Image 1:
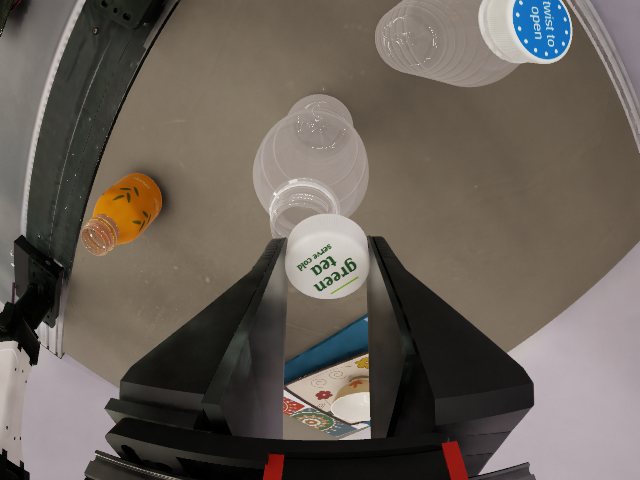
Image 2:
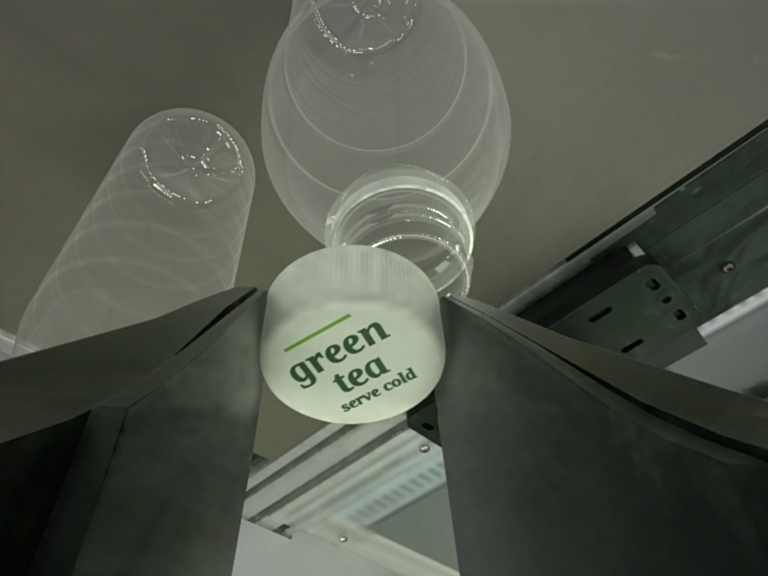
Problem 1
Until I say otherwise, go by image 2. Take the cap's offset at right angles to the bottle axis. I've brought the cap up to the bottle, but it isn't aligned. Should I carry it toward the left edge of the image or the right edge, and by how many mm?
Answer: The right edge, 10 mm
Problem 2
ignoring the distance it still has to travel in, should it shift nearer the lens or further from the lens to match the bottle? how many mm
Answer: further from the lens, 3 mm
